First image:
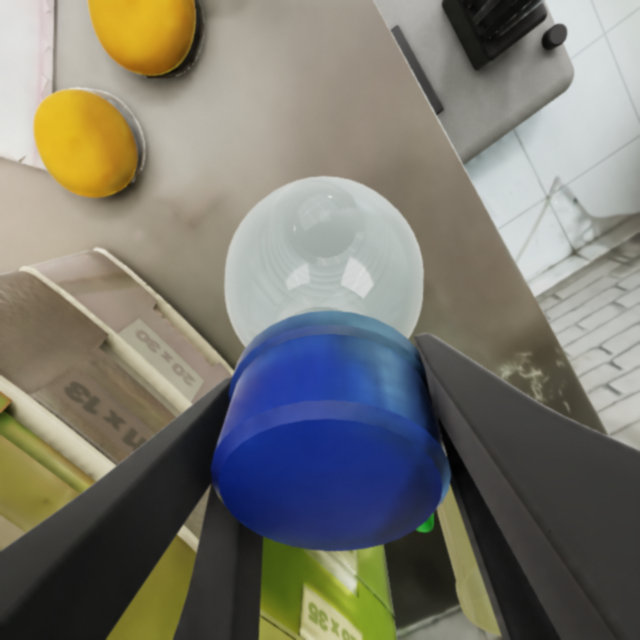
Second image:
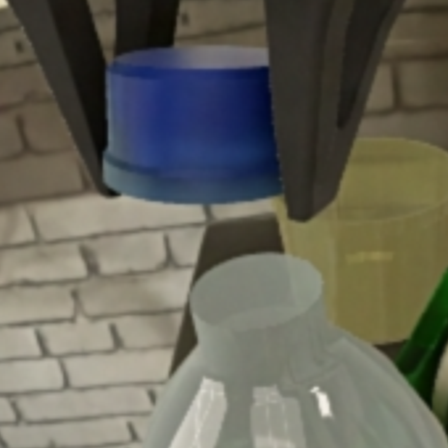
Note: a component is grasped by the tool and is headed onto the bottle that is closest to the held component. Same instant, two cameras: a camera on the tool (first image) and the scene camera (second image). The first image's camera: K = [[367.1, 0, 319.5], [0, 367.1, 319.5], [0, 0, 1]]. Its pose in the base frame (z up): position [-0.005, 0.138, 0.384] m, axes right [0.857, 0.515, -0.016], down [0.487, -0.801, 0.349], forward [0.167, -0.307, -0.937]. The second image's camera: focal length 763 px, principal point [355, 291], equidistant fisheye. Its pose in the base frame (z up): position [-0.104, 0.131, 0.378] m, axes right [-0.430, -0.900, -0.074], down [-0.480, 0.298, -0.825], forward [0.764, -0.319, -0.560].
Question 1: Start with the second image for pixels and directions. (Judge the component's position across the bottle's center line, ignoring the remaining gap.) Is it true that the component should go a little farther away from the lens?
Yes

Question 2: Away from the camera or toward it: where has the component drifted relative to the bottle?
Toward it

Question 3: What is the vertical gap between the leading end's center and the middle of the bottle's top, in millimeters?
26.5

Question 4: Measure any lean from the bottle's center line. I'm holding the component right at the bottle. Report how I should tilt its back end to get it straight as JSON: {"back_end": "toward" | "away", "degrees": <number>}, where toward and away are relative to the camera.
{"back_end": "toward", "degrees": 8}

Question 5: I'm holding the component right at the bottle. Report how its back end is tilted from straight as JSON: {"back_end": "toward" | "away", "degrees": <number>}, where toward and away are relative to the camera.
{"back_end": "away", "degrees": 8}

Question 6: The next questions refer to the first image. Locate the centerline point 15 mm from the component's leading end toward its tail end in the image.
[329, 464]

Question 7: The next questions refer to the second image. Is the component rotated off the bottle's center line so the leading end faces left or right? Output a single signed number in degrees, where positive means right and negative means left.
-9

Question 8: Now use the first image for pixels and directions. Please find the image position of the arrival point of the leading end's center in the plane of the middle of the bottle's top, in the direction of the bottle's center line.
[329, 336]

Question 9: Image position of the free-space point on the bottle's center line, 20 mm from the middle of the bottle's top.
[320, 397]

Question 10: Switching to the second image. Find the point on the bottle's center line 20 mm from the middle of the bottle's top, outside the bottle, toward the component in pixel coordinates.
[239, 195]

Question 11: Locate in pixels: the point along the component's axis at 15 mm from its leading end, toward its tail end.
[207, 85]

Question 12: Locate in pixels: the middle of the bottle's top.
[255, 288]

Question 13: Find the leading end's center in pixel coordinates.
[206, 172]

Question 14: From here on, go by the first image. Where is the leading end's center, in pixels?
[330, 393]

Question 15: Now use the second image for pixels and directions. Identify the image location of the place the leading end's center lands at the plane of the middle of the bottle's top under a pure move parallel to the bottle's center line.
[231, 299]

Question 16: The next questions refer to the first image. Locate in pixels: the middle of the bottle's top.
[321, 354]
